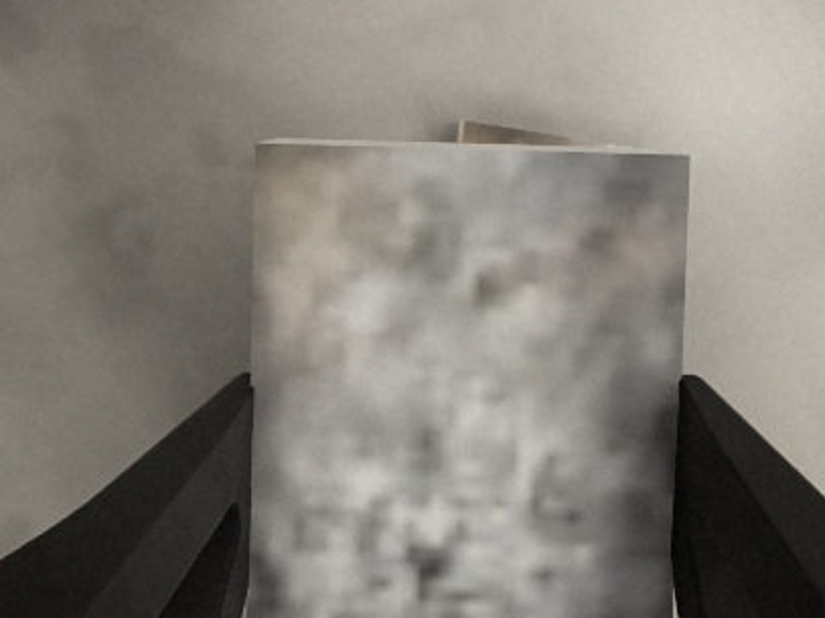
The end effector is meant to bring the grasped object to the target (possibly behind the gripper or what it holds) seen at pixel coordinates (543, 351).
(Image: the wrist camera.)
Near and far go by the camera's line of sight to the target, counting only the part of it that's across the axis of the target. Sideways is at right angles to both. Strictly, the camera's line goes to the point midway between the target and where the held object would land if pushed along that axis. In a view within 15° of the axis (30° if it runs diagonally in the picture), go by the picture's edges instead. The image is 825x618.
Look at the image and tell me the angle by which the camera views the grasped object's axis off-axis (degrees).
20
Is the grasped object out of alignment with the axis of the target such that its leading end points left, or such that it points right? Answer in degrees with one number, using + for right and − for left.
7
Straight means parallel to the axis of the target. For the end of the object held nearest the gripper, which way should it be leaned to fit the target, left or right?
right
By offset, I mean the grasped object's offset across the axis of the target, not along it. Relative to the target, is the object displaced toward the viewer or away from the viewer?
Toward the viewer
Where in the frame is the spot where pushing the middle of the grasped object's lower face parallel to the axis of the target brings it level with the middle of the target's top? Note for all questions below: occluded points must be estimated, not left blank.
(434, 334)
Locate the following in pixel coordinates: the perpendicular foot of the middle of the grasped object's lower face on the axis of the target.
(616, 444)
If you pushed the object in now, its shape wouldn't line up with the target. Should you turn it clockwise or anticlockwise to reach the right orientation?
Turn it clockwise.
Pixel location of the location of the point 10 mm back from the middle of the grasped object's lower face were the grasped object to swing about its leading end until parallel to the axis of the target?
(477, 451)
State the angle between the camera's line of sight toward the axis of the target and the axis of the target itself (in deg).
19
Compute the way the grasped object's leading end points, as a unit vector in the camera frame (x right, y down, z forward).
[-0.02, -0.04, 1.00]
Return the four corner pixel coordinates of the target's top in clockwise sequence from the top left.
(463, 118), (686, 154), (619, 574), (393, 557)
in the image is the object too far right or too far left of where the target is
too far left
